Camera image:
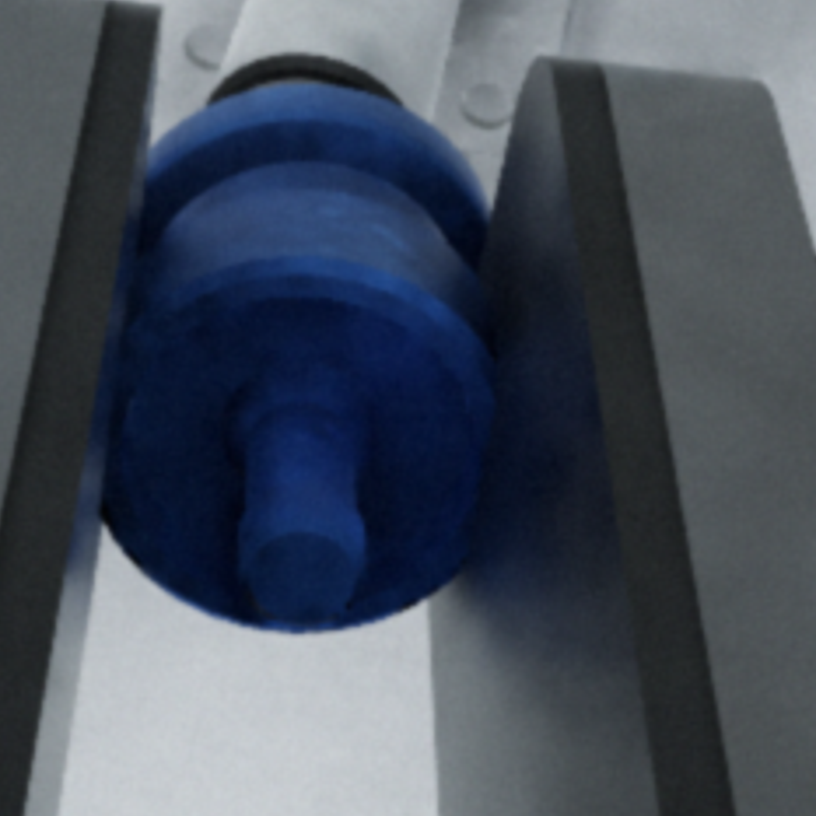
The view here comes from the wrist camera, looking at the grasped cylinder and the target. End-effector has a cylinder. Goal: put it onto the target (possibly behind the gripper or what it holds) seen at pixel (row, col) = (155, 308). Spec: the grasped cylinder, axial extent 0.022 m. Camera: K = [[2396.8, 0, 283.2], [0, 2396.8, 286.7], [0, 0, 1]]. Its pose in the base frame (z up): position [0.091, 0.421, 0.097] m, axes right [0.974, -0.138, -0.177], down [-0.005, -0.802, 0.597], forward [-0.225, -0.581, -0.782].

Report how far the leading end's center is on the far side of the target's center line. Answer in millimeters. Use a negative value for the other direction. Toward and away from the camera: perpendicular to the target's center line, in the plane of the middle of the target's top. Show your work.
Leading end at [300, 258], target at [308, 155]
Gap along the axis ≈ 3.1 mm
Pushed straight on, it lands at [314, 210]
Its miss has a component of 50.6 px farther from the camera
Scale that way ≈ 21.63 px/mm
Offset = 50.6 / 21.63 = 2.3 mm
So: 2.3

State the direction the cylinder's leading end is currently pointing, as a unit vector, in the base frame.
[-0.20, -0.19, -0.96]

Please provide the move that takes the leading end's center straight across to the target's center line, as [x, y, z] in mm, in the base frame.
[0.1, 2.5, 0.0]

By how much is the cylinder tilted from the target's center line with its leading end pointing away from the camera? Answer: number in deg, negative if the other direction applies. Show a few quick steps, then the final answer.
If it were straight, the cylinder would be seen about 38° from end-on
It's seen about 24° from end-on
Its rear end leans 38 - 24 = 14° closer to the camera, so its leading end points farther from the camera
So: 14

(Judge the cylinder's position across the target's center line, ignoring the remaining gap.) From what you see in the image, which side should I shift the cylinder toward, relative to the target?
The left

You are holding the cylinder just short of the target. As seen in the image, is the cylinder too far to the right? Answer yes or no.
Yes

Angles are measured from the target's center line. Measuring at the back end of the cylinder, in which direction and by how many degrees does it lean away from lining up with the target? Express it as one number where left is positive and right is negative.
-7°

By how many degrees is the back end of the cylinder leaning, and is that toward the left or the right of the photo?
7°, toward the right.

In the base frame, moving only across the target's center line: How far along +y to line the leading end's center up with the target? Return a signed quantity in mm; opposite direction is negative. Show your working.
Move right ≈ -0.8 mm, along [0.93, -0.36, 0.00]
Move farther from the camera ≈ -2.3 mm, along [-0.36, -0.93, 0.00]
y: -0.8 × -0.36 + -2.3 × -0.93 = 2.4 mm
So: 2.4

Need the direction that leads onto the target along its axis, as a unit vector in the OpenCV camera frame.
[0.18, -0.60, 0.78]
